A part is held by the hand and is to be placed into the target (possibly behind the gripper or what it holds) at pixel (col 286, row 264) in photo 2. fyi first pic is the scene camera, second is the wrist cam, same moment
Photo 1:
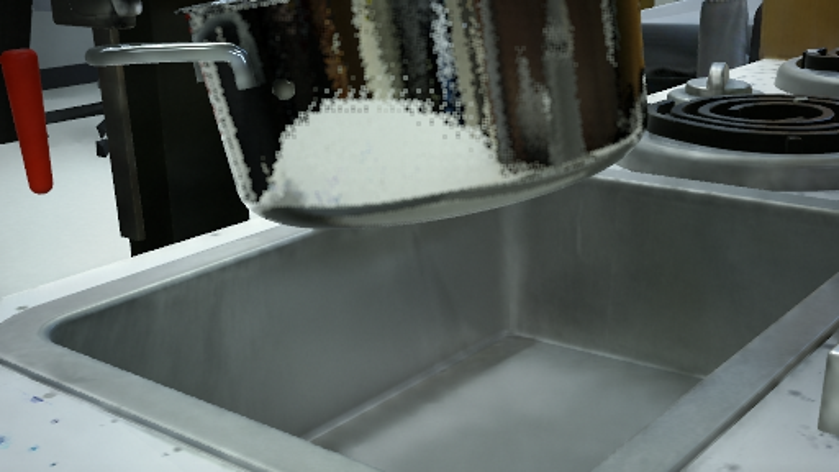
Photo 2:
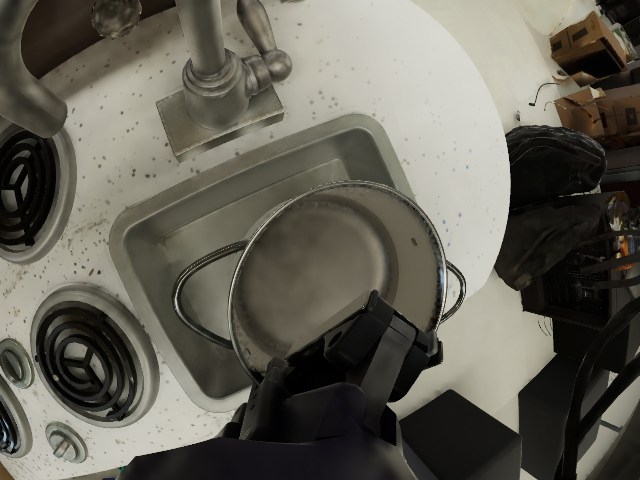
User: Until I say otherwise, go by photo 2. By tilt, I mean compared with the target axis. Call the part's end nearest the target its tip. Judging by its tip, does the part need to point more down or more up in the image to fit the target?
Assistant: down
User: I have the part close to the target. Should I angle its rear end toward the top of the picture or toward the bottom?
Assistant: Top
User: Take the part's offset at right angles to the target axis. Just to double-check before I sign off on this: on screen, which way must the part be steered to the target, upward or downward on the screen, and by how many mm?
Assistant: Upward, 8.8 mm
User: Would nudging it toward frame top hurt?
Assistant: No
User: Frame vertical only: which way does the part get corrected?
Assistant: Toward the top
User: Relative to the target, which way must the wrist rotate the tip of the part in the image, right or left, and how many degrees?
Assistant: Right, 7 degrees
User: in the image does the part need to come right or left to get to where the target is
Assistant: left
